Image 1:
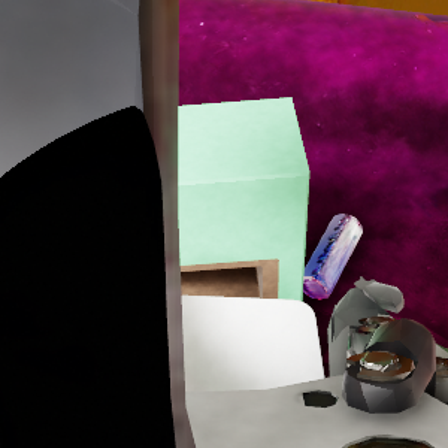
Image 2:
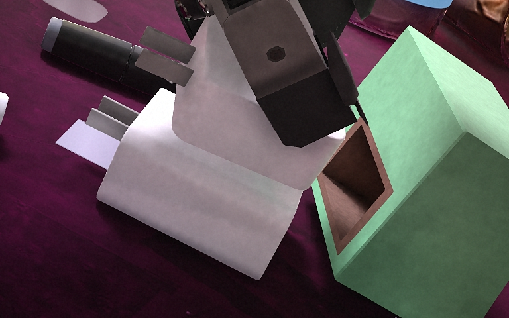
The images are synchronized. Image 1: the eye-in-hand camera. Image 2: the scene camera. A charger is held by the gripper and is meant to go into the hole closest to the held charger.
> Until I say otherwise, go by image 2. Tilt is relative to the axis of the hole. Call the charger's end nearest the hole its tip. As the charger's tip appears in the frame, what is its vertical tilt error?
Tip tilted up
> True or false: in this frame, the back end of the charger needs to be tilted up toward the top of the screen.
True
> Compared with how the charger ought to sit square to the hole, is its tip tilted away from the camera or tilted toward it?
Toward it
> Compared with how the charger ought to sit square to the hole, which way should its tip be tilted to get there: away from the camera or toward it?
Away from the camera
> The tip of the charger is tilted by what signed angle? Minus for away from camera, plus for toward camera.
+3.5°
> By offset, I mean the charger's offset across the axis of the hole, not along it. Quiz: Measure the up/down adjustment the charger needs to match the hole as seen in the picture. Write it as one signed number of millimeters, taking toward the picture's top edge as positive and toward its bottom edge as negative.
-9.9 mm
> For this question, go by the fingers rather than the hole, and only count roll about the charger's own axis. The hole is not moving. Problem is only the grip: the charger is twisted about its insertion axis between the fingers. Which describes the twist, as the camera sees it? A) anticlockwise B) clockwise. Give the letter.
B
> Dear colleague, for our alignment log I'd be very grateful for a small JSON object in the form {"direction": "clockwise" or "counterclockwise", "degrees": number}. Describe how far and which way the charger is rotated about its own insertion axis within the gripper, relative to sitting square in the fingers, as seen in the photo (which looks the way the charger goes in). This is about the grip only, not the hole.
{"direction": "clockwise", "degrees": 11.5}
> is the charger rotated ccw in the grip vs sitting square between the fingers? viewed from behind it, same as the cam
no
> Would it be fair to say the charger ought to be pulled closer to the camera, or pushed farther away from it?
pushed
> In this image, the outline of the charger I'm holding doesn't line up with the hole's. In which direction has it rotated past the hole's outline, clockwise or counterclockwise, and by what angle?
Clockwise, 9.9°.
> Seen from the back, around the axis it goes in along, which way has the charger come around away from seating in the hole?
Clockwise
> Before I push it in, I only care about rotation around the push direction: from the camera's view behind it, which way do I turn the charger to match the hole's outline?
Counterclockwise
